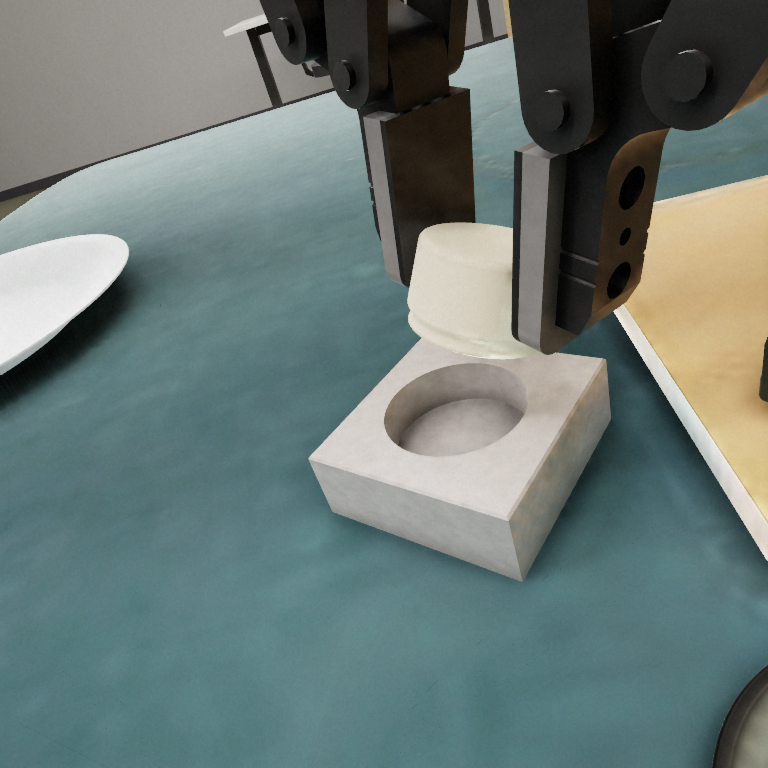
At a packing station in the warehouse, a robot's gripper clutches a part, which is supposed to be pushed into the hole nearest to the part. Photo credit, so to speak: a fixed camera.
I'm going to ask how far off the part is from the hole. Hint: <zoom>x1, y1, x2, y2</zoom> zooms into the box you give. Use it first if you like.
<zoom>300, 170, 680, 550</zoom>
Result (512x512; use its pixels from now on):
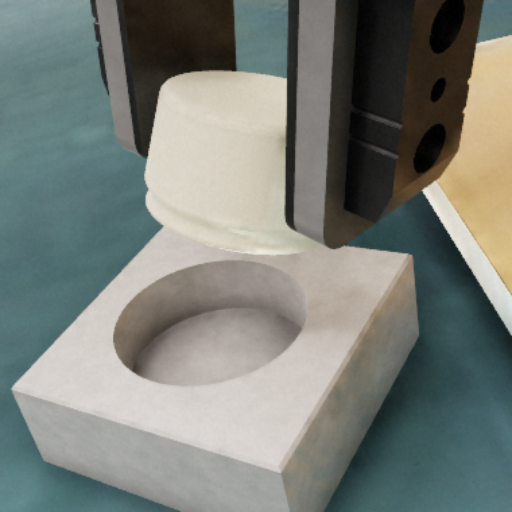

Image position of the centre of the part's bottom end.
(238, 213)

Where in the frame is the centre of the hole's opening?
(207, 317)

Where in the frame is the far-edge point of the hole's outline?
(197, 264)

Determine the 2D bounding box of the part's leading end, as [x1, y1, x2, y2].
[145, 177, 333, 256]

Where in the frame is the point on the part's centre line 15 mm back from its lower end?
(256, 121)

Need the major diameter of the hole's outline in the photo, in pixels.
198 px

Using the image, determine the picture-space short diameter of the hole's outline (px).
119 px

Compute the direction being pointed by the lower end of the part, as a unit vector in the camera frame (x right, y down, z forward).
[-0.10, 0.87, 0.48]

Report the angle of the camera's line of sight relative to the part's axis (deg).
68 deg

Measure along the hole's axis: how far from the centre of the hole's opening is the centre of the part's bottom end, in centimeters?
1.8 cm

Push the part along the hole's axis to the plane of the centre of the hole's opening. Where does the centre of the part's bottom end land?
(257, 299)

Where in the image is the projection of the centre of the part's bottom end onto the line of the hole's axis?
(185, 232)

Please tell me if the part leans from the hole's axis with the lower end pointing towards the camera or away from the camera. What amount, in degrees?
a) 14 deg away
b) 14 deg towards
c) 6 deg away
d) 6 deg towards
d

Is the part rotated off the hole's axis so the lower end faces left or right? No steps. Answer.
Left

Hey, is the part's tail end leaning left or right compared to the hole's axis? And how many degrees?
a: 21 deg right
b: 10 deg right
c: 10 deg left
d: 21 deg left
a

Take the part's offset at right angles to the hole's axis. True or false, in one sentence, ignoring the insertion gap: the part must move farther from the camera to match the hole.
False, it must not move farther from the camera.

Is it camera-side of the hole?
No.
